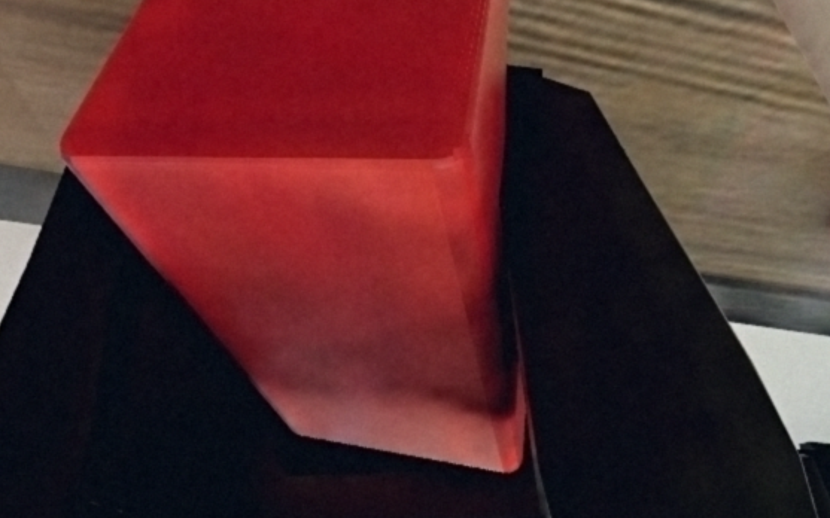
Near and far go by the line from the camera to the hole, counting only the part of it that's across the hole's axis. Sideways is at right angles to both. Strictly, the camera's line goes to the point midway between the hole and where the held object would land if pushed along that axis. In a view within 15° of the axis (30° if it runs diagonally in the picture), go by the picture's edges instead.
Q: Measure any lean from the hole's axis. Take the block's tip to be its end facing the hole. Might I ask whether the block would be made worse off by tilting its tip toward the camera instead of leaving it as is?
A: Yes
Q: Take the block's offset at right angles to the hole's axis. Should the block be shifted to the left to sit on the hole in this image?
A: Yes
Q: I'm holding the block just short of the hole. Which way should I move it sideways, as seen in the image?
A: Left.
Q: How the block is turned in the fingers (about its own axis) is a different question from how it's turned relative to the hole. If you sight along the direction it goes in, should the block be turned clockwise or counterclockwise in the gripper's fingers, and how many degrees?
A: Counterclockwise, 13 degrees
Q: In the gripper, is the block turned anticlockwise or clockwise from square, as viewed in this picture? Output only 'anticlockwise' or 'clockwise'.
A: clockwise
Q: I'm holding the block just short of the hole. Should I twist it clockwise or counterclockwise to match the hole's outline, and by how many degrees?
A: Counterclockwise, 13 degrees.
